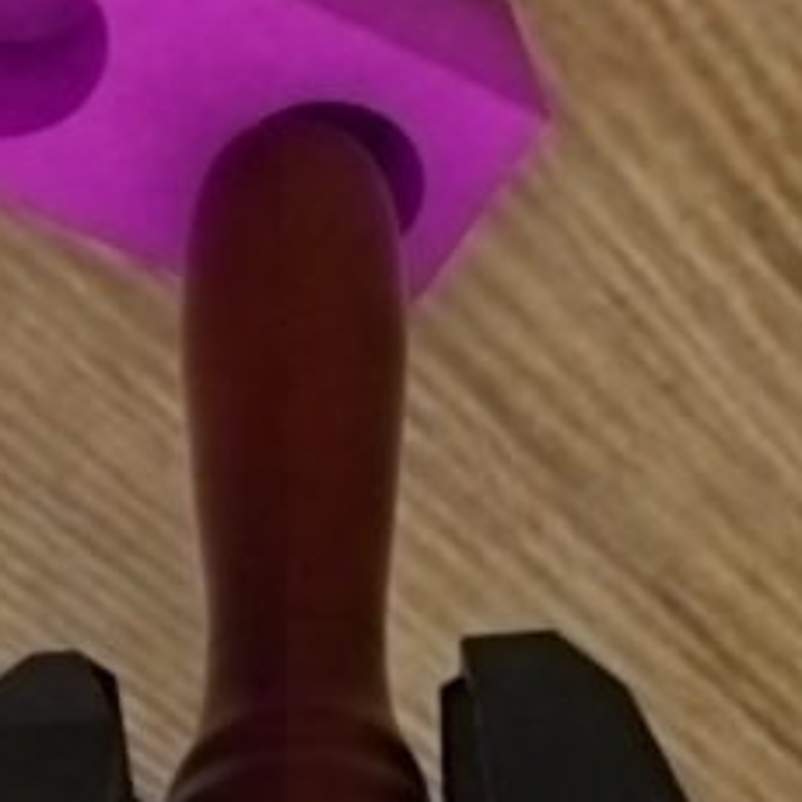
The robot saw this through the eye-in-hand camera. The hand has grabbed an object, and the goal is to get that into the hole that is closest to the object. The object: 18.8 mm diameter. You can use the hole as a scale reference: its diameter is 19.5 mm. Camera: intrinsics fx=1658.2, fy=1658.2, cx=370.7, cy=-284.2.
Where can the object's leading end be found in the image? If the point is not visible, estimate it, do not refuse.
(292, 191)
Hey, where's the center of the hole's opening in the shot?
(320, 190)
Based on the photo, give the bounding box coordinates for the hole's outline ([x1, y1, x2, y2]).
[215, 101, 424, 276]
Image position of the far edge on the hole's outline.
(329, 275)
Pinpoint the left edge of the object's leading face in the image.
(200, 199)
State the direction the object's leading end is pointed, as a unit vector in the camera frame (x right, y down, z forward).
[-0.05, -0.37, 0.93]
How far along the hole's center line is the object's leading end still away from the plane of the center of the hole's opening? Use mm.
2.6 mm
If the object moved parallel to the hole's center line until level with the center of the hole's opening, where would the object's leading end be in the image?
(290, 173)
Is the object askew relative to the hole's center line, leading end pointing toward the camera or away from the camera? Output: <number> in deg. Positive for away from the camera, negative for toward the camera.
-0.3
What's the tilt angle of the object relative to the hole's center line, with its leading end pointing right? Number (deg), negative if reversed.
3.2
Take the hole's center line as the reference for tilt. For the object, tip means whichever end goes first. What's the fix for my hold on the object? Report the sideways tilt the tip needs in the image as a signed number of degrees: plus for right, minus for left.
-3.2°
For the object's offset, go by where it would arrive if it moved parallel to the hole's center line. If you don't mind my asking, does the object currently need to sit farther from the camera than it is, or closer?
farther
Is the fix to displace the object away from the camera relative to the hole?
Yes
